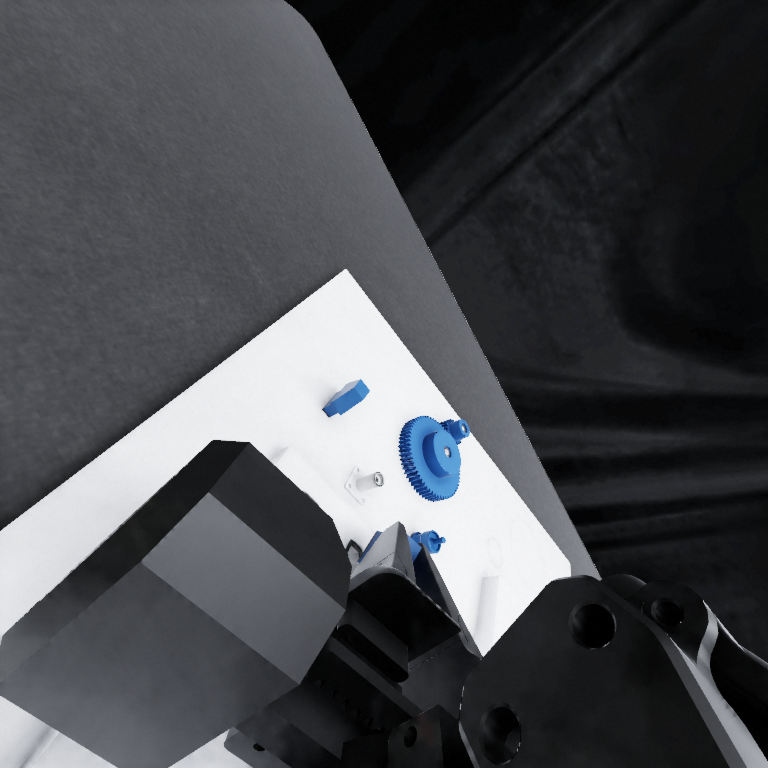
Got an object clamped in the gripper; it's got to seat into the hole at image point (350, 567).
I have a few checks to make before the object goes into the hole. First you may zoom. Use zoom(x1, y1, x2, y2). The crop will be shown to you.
zoom(310, 490, 440, 620)
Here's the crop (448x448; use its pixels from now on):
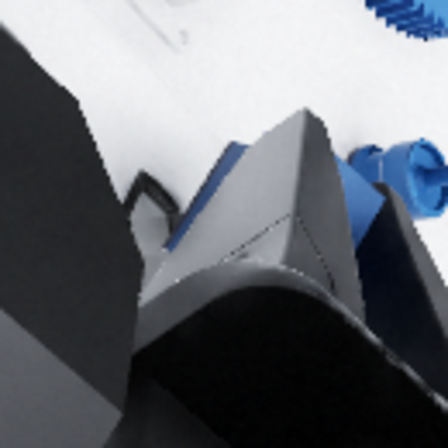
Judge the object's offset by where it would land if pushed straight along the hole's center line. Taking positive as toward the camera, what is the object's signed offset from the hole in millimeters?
-8.8 mm
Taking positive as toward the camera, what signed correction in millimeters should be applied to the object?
+8.8 mm
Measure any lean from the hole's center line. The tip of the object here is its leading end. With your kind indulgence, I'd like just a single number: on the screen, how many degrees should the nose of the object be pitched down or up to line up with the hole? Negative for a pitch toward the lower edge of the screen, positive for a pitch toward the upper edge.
-12.9°
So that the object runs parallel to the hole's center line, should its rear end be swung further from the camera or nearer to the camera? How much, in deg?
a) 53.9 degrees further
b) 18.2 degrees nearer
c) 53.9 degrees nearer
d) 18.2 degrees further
d
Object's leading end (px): x=216, y=210
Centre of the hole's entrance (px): x=139, y=266
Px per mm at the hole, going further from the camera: 5.3
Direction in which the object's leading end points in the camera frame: [-0.50, 0.22, 0.84]
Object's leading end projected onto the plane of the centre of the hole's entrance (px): x=179, y=216
